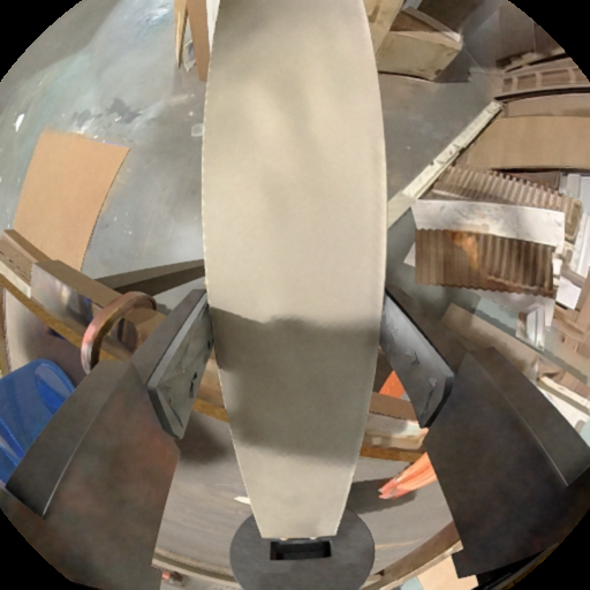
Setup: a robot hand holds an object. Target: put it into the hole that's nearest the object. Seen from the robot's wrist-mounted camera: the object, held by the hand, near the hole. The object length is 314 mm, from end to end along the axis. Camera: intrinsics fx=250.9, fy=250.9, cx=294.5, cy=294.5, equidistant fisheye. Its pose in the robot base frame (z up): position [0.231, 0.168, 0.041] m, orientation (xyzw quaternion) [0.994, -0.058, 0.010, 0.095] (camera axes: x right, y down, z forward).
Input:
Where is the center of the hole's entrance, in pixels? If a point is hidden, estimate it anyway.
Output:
x=300, y=549
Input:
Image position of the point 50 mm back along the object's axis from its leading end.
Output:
x=298, y=506
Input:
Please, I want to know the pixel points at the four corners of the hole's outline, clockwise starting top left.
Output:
x=270, y=541, x=330, y=537, x=333, y=556, x=269, y=560
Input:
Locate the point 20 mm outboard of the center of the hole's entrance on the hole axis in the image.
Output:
x=298, y=542
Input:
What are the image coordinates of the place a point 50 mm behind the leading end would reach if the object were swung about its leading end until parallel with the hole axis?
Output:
x=291, y=501
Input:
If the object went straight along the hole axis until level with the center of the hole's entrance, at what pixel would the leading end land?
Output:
x=303, y=554
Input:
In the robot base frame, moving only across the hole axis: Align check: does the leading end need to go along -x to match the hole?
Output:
Yes
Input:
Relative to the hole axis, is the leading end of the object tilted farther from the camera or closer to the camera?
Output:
Farther
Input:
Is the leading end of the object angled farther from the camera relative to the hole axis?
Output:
Yes
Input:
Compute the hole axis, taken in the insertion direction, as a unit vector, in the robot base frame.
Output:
[-0.02, -1.00, 0.00]
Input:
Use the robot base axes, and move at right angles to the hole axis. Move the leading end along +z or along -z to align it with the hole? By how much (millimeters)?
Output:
-z, 5.2 mm
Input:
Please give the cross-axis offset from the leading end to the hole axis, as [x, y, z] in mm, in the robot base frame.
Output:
[-1.9, 0.0, -5.2]
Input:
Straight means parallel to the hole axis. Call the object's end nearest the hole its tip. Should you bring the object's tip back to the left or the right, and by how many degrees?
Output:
The right, 4°
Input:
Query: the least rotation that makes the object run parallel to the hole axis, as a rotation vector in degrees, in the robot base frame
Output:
[-4, 0, 4]
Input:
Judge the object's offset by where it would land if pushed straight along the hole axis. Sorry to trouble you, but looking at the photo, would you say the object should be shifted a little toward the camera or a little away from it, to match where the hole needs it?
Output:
away
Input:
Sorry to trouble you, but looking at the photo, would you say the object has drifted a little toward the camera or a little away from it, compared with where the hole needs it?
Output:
toward
